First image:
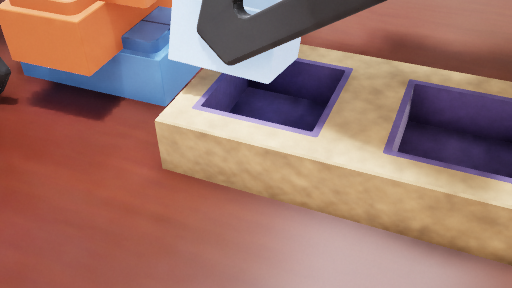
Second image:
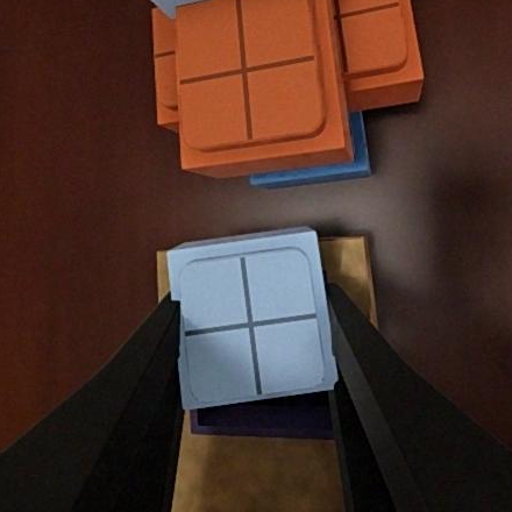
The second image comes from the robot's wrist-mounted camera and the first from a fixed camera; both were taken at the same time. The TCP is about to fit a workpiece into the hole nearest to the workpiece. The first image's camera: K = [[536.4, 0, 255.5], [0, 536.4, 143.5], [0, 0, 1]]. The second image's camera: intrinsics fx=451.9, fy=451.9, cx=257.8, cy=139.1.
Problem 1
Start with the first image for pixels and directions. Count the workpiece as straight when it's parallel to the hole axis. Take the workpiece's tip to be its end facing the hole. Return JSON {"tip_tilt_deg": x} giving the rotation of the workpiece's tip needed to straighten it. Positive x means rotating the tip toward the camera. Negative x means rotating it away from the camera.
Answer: {"tip_tilt_deg": -13}
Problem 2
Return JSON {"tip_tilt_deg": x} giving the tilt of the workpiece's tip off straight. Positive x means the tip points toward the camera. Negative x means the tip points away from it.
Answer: {"tip_tilt_deg": 13}
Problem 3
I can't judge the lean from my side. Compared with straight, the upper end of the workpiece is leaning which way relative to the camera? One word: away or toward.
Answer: away
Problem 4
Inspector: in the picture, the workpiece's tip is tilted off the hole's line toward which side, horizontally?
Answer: Left
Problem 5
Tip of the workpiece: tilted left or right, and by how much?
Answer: Left by 9°
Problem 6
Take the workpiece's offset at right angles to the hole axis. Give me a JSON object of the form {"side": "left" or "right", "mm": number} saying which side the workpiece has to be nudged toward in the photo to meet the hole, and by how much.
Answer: {"side": "right", "mm": 12}
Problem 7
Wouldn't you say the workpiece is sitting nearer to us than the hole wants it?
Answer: No
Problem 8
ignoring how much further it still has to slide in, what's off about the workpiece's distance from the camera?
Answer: it's too far
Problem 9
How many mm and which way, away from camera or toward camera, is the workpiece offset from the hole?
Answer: 7 mm away from the camera.
